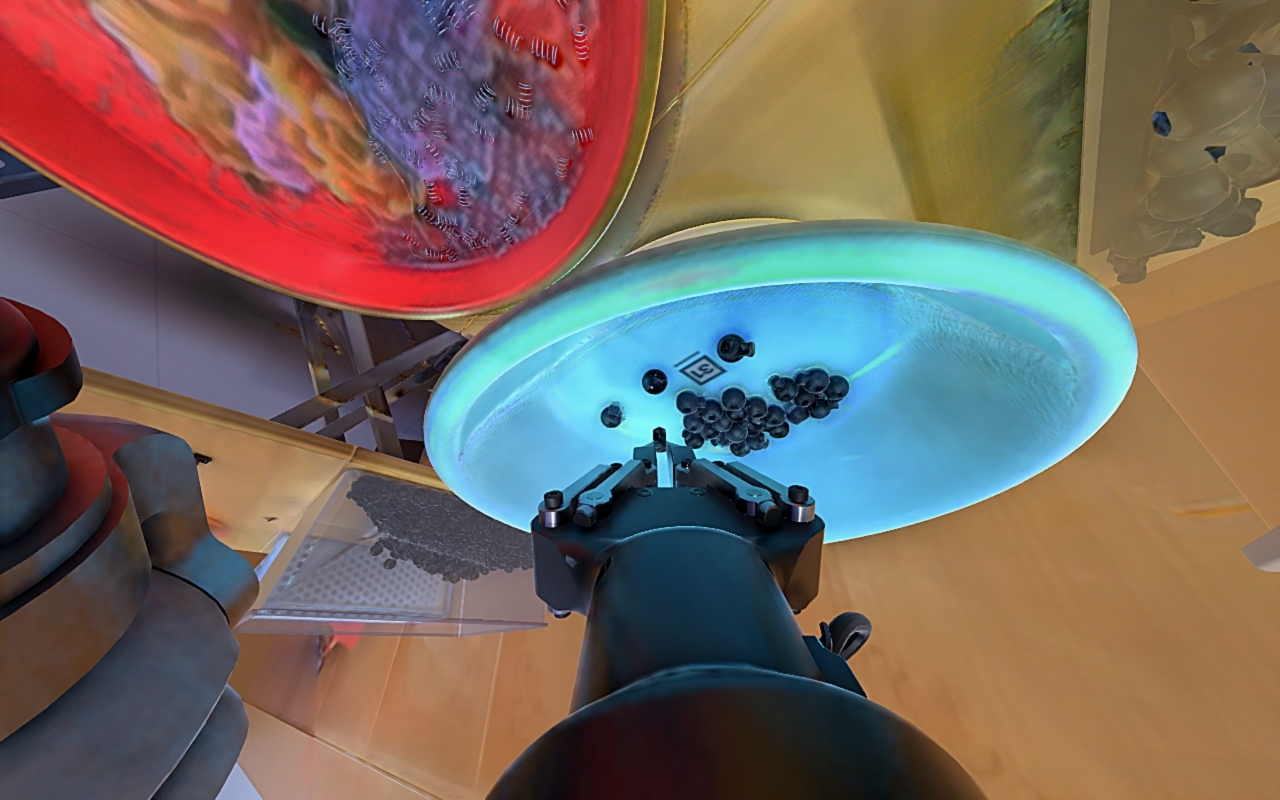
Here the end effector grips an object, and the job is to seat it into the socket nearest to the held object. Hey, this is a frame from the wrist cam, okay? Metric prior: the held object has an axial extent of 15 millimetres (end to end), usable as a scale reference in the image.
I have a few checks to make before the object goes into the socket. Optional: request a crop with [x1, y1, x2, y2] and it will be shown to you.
[600, 370, 700, 470]
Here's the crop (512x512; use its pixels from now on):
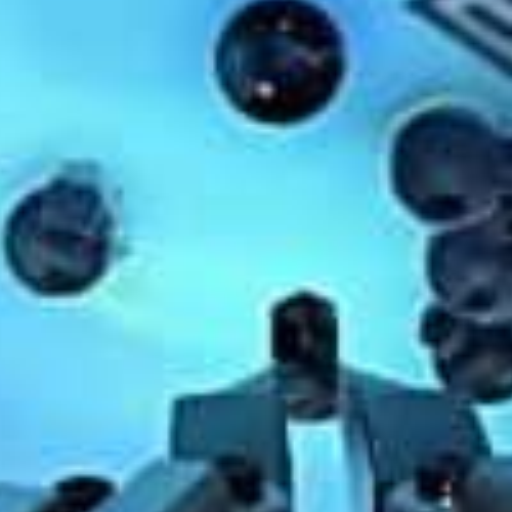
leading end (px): [302, 294]
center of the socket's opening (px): [281, 102]
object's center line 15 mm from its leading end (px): [308, 405]
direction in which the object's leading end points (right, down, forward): [-0.02, -0.85, 0.52]
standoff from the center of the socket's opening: 31 mm
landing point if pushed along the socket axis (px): [294, 94]
